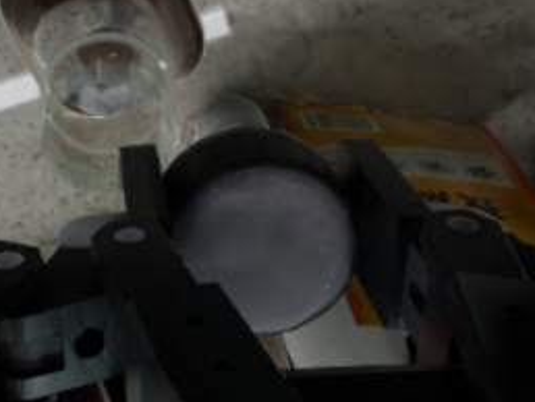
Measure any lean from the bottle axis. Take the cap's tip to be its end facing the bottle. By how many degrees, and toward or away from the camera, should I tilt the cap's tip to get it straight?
5.8 degrees, toward the camera.
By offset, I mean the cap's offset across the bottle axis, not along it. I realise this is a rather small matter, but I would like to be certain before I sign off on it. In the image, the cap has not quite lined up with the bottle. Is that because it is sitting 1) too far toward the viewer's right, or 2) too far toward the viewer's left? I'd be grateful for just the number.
1
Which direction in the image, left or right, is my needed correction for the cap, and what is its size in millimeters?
Left, 28.4 mm
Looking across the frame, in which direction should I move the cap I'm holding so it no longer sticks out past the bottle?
To the left.
